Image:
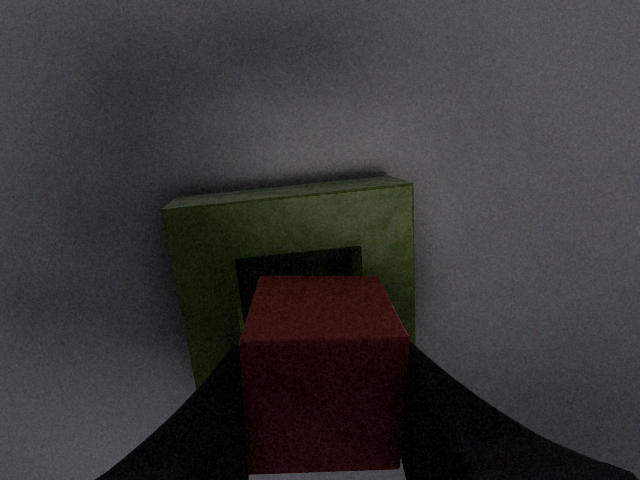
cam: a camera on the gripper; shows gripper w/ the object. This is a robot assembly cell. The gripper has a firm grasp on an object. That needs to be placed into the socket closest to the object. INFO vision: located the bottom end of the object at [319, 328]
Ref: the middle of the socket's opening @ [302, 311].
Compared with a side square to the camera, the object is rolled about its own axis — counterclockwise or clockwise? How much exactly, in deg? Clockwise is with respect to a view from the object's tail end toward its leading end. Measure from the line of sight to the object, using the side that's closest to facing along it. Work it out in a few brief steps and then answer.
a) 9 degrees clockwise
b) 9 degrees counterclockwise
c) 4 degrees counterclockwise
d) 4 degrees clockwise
Across its leading end, its midline runs from [261, 329] to [376, 327]
Square to the camera, that would run from [261, 333] to [376, 324]
So it's rolled about 4° clockwise
So: d

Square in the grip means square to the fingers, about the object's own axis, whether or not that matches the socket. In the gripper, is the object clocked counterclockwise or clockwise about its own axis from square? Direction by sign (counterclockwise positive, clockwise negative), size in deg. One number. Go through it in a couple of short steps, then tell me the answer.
Across its leading end, its midline runs from [261, 329] to [376, 327]
Square in the fingers, that would run from [261, 332] to [376, 325]
So it's rolled about 3° clockwise
So: -3

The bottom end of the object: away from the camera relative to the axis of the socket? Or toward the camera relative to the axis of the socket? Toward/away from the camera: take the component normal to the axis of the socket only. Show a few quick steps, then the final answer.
Leading end at [319, 328], socket at [302, 311]
Gap along the axis ≈ 5.1 mm
Pushed straight in, it lands at [317, 322]
Its miss has a component of 14.3 px away from the camera
Scale that way ≈ 2.51 px/mm
Offset = 14.3 / 2.51 = 5.7 mm
So: away

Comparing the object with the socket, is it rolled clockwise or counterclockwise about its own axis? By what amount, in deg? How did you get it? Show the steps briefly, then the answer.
Across its leading end, its midline runs from [261, 329] to [376, 327]
Matched to the socket, that would run from [262, 334] to [376, 323]
So it's rolled about 5° clockwise
So: clockwise, 5 degrees

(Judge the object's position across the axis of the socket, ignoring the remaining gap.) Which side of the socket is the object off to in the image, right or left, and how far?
Right, 3.8 mm

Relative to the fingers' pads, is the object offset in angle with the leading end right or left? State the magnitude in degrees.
0 degrees

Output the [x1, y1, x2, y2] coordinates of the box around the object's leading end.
[258, 273, 378, 379]

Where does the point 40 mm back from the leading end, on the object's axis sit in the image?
[325, 408]

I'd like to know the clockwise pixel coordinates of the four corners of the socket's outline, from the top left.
[229, 259], [361, 243], [367, 357], [247, 377]

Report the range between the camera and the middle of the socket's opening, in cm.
13.8 cm

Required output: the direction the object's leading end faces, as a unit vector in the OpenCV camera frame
[-0.04, -0.27, 0.96]

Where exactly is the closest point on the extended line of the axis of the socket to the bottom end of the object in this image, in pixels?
[304, 318]

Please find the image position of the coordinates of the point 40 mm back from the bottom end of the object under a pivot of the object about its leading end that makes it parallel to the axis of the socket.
[344, 406]
